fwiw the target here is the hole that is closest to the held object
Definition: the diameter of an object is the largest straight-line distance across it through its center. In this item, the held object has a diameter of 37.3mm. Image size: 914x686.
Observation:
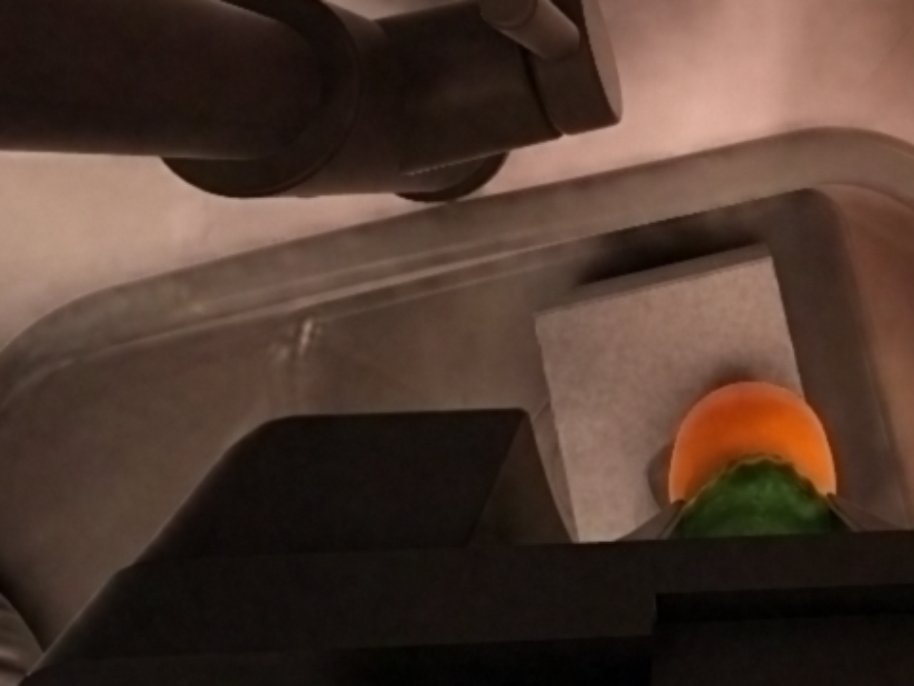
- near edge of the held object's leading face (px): [753, 378]
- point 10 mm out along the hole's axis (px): [707, 527]
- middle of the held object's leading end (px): [751, 457]
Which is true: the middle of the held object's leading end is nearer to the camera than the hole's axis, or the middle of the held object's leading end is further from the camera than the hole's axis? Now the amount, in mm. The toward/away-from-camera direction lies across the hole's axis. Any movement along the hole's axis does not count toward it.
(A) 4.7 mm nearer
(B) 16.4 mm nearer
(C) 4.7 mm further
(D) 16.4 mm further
B
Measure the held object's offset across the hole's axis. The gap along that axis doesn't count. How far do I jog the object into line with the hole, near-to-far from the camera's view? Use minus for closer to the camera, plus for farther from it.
+16.4 mm
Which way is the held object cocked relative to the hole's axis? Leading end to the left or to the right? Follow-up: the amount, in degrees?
0°
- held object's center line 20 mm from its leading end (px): [752, 499]
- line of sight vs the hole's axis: 24°
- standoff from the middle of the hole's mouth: 10.1 mm
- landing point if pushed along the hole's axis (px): [750, 441]
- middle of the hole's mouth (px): [709, 508]
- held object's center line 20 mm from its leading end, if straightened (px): [753, 494]
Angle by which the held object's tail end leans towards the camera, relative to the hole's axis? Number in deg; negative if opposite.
-3
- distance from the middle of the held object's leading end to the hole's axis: 19.1 mm
